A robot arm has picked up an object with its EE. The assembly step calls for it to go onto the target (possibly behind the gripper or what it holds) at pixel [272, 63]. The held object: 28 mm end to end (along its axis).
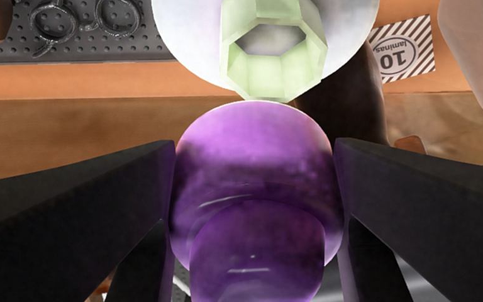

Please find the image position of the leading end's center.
[253, 158]
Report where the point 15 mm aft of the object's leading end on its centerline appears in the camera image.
[256, 226]
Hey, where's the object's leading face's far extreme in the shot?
[258, 209]
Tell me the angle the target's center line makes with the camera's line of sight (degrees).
37.3 degrees
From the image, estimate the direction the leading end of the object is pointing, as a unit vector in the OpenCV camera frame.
[-0.04, -0.62, 0.78]
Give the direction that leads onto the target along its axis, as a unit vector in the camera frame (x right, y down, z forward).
[-0.05, -0.66, 0.75]
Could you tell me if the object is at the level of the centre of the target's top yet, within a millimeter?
no
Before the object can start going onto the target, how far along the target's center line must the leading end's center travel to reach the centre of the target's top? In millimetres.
20.3 mm
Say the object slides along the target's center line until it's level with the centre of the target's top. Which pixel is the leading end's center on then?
[249, 85]
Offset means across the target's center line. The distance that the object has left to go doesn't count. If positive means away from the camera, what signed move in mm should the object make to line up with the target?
-5.2 mm
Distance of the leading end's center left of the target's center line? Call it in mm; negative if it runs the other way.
5.0
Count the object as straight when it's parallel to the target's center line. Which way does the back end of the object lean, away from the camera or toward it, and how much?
Toward the camera, 2.8 degrees.
